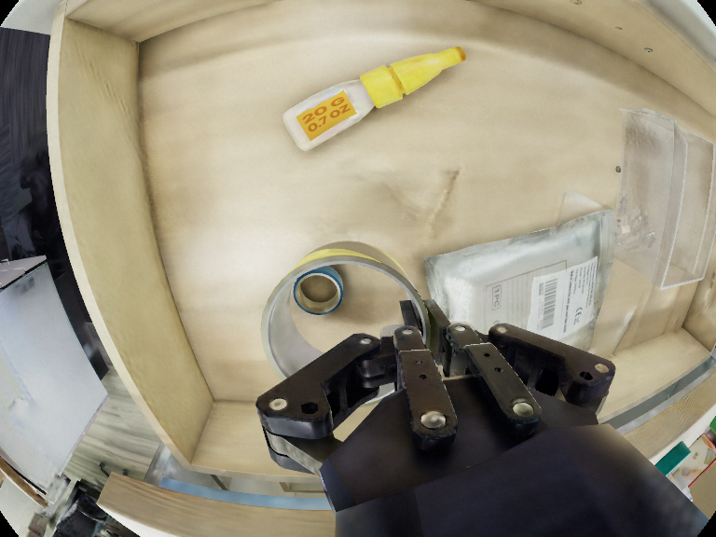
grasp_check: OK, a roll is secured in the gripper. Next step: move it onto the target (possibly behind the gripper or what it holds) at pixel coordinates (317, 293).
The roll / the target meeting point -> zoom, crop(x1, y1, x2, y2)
crop(240, 180, 470, 410)
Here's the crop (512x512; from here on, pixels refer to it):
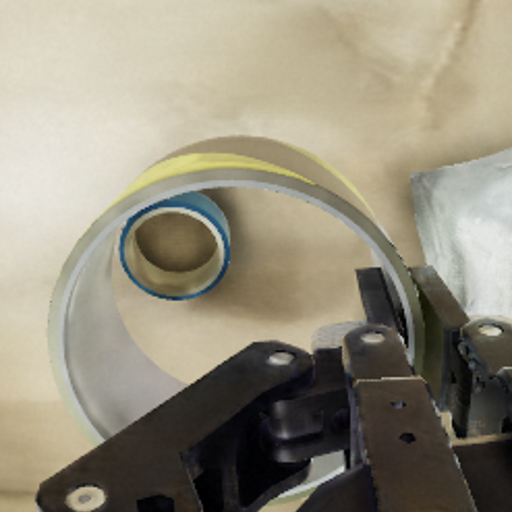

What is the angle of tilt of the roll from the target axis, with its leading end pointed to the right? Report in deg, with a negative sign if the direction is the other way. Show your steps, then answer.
Leading end at [241, 280]
30 mm back along its center line: [237, 320]
If it were straight, that would be at [243, 339]
The difference has a component of 7.2 px to the left
At about 3.92 px/mm, that's 7.2 / 3.92 = 1.8 mm
Its rear end leans asin(1.8 / 30) = 3° that way, so its leading end points to the right
Final answer: +3

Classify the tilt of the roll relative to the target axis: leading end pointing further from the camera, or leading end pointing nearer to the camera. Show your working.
If it were straight, the roll would be seen about 30° from end-on
It's seen about 20° from end-on
Its rear end leans 30 - 20 = 10° nearer to the camera, so its leading end points further from the camera
Final answer: further

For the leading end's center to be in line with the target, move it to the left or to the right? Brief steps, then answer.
Leading end at [241, 280], target at [174, 253]
Gap along the axis ≈ 9.9 mm
Pushed straight on, it lands at [241, 264]
Its miss has a component of 67.9 px to the right
Scale that way ≈ 3.25 px/mm
Offset = 67.9 / 3.25 = 20.9 mm
Final answer: left

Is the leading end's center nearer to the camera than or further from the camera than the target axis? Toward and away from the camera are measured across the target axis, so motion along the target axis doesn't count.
further
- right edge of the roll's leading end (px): [385, 292]
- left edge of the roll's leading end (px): [98, 267]
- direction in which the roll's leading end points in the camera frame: [0.00, -0.21, 0.98]
